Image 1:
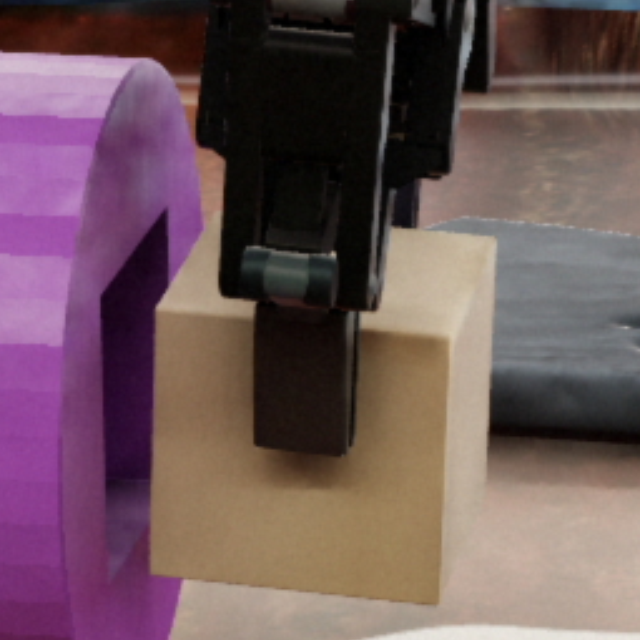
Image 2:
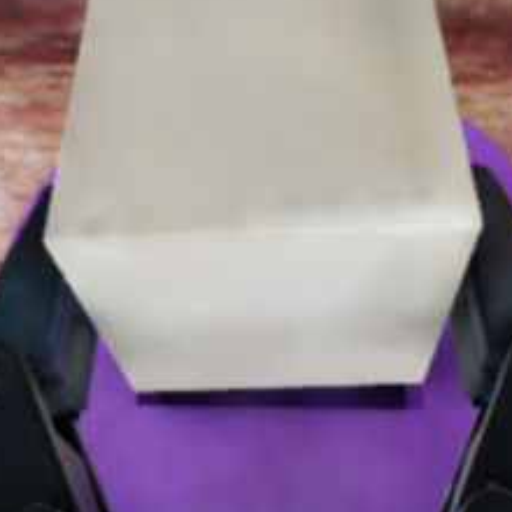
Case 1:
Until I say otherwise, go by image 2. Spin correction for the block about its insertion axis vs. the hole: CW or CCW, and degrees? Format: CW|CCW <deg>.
CW 3
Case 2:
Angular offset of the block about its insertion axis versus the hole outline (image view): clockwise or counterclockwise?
counterclockwise
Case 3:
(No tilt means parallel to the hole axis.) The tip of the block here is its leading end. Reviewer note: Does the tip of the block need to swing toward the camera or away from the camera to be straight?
The tip needs to swing 3° away from the camera.
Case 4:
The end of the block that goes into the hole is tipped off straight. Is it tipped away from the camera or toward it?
toward
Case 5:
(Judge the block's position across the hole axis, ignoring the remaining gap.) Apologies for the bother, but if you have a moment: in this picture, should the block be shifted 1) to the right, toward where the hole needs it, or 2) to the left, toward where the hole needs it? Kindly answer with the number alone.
1
